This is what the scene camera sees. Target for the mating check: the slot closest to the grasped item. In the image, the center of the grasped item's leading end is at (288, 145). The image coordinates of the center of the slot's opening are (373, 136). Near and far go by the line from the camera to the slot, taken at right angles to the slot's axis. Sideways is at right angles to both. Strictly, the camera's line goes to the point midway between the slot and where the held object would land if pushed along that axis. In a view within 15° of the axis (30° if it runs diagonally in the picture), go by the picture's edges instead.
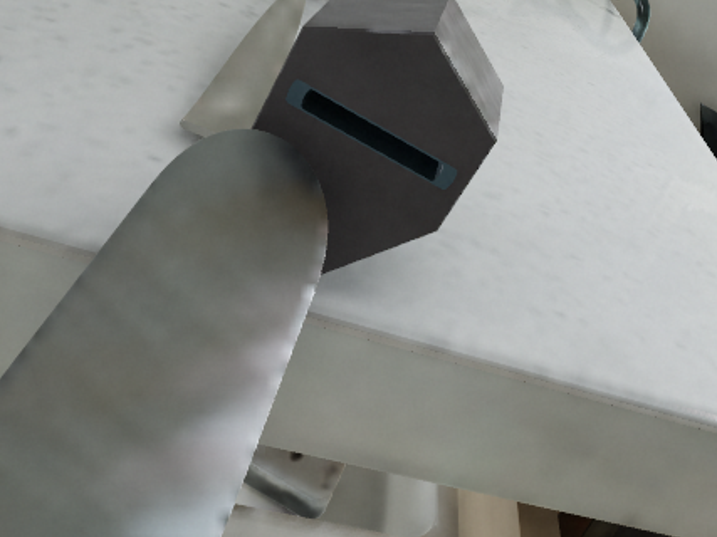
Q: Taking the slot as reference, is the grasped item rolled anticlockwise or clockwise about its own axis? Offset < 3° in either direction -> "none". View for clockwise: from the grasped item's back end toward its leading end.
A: clockwise
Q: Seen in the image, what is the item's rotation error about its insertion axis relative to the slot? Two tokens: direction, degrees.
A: clockwise 11.5
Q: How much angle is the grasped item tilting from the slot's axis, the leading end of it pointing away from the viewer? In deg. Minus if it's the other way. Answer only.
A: -5.4
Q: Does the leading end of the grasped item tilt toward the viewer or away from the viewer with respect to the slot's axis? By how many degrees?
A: 5.4° toward
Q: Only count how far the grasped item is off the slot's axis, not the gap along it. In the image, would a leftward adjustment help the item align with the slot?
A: No
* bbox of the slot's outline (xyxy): [298, 87, 445, 182]
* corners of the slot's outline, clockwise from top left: (308, 87), (445, 165), (434, 182), (298, 106)
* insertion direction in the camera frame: [0.00, -0.47, 0.88]
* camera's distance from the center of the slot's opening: 14.0 cm
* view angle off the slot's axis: 24.4°
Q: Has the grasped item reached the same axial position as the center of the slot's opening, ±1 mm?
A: no
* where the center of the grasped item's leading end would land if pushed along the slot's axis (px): (314, 109)
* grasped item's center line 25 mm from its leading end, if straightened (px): (232, 223)
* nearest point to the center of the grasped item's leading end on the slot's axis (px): (355, 174)
